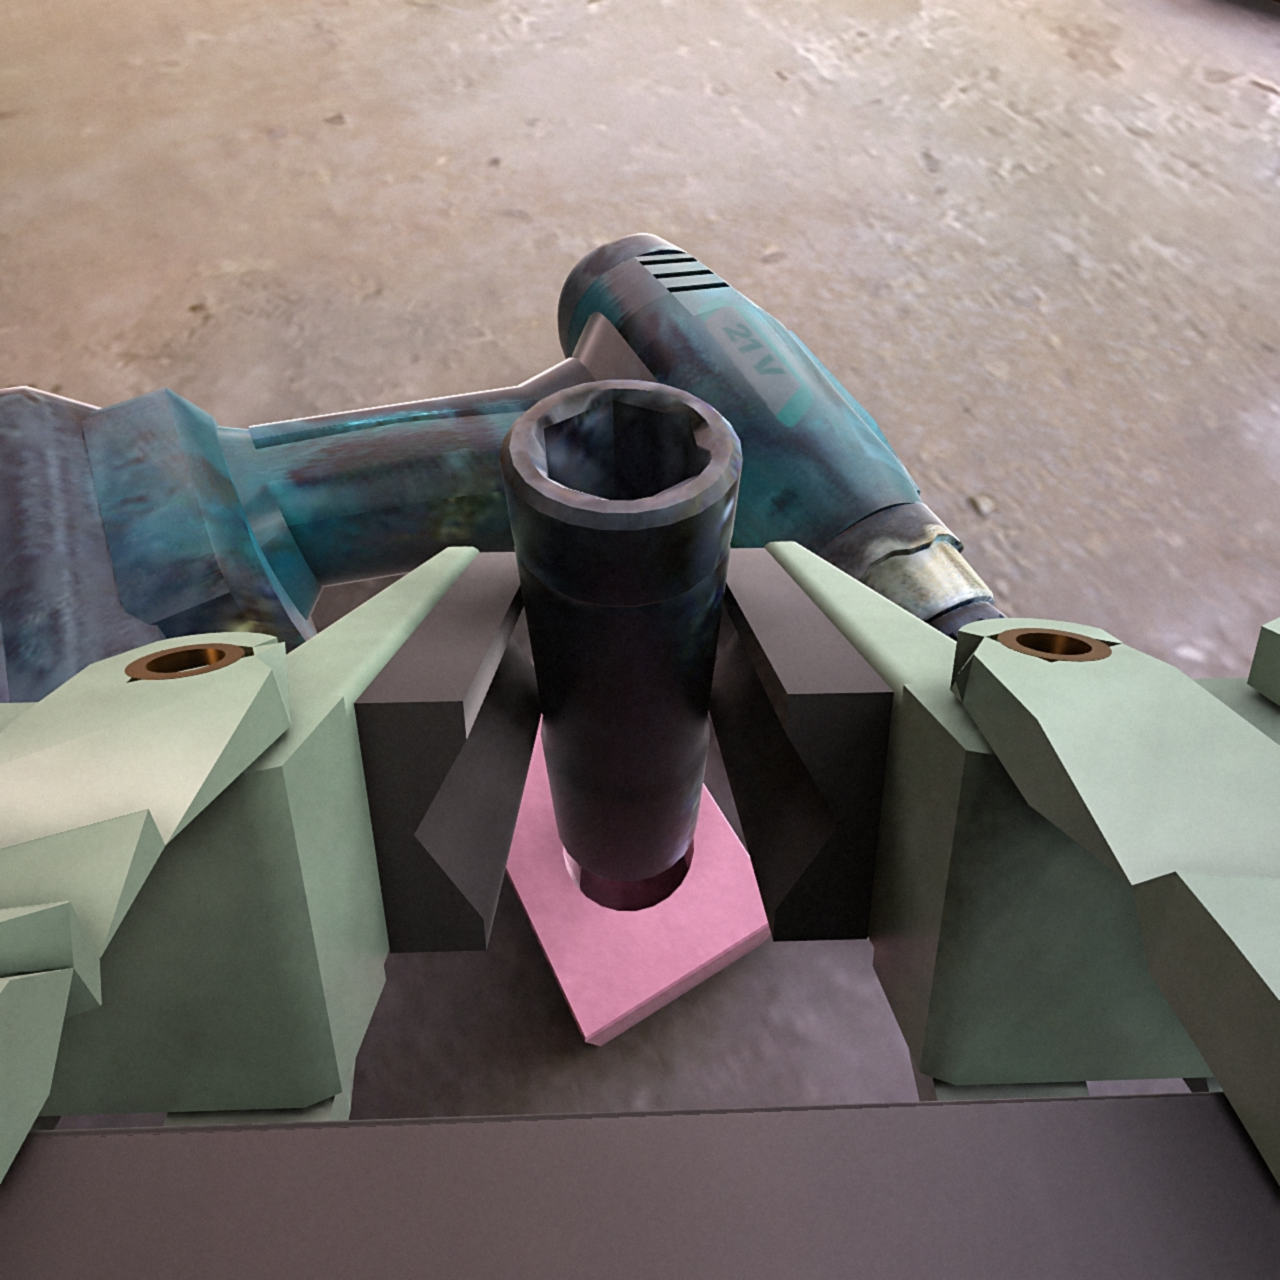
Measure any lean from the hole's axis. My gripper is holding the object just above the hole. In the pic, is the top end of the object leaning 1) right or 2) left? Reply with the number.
1
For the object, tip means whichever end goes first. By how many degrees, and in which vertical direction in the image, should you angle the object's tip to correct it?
10° up
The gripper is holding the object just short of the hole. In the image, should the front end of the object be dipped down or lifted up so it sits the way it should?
up
